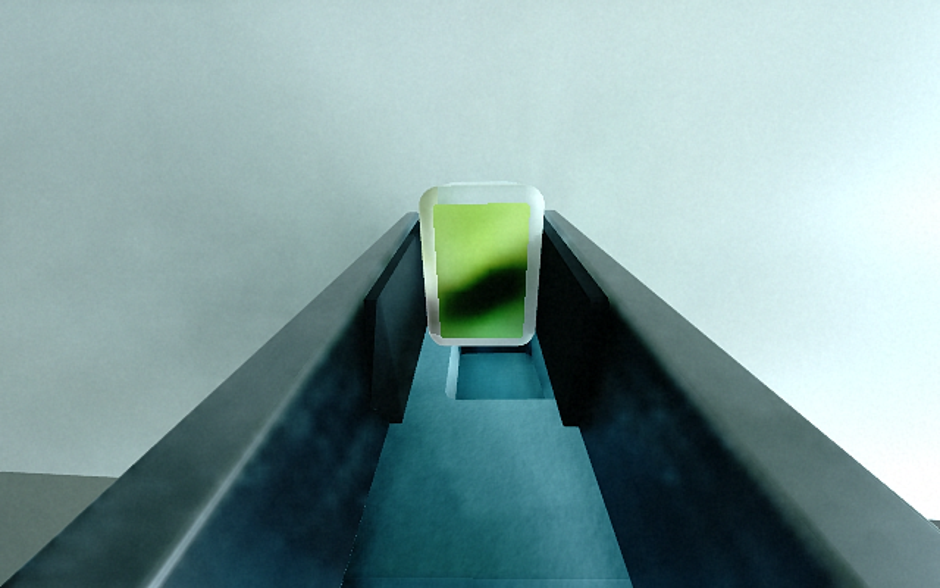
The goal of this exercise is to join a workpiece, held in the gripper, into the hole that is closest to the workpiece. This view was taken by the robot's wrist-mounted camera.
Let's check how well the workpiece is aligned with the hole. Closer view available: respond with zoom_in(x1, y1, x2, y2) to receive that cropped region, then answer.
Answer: zoom_in(370, 130, 720, 480)
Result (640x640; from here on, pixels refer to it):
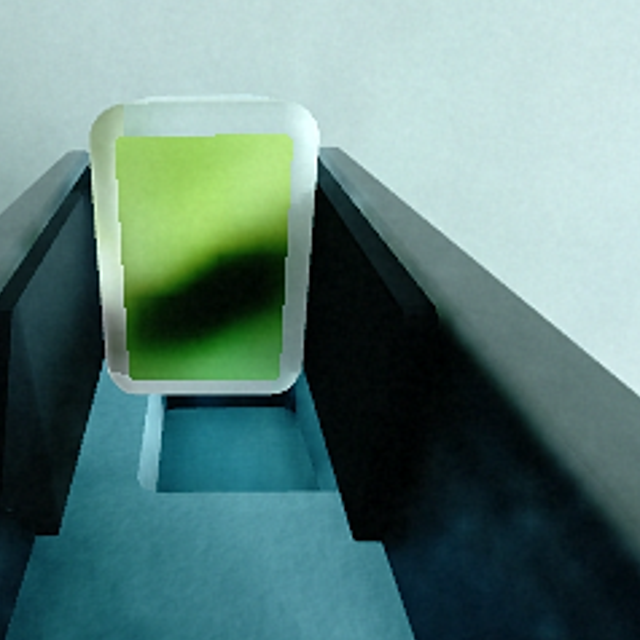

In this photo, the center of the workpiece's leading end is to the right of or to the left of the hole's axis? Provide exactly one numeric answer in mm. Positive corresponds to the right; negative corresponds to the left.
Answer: -7.4

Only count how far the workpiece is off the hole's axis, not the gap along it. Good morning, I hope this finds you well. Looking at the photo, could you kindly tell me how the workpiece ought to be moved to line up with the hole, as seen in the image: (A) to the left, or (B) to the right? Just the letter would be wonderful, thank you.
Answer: B

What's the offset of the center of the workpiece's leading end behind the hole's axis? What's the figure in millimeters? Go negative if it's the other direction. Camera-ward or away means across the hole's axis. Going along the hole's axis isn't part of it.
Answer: 5.8

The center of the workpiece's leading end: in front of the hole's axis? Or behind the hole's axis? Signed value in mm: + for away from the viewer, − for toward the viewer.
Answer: 5.8
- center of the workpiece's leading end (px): (202, 323)
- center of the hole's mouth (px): (239, 382)
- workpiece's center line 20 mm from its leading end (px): (202, 228)
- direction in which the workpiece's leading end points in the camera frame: [0.02, 0.93, 0.37]
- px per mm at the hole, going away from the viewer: 2.5
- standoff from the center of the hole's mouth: 10.3 mm
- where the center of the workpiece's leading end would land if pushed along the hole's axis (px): (203, 368)
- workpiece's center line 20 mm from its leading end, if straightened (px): (201, 228)
